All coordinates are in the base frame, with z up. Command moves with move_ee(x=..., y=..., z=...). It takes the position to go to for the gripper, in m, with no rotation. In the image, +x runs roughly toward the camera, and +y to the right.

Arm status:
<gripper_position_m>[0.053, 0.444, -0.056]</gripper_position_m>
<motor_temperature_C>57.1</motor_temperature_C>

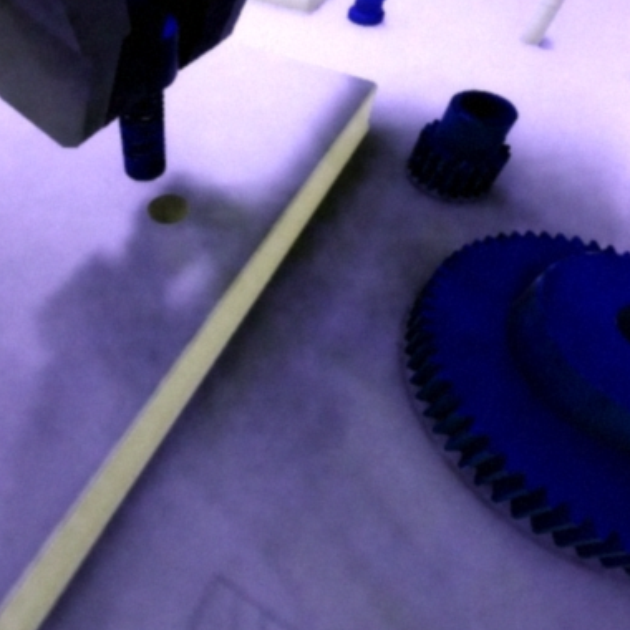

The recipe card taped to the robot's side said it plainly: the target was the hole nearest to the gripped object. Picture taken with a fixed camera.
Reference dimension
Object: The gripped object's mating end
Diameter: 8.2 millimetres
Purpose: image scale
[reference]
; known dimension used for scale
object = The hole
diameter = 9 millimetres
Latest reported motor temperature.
57.1 C

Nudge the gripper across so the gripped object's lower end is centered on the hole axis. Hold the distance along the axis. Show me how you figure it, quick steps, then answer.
Now at [0.053, 0.444, -0.056]
Move by [0.002, 0.004, 0.000]
x: 0.053 + 0.002 = 0.055
y: 0.444 + 0.004 = 0.448
z: -0.056 + 0.000 = -0.056
Final answer: move_ee(x=0.055, y=0.448, z=-0.056)
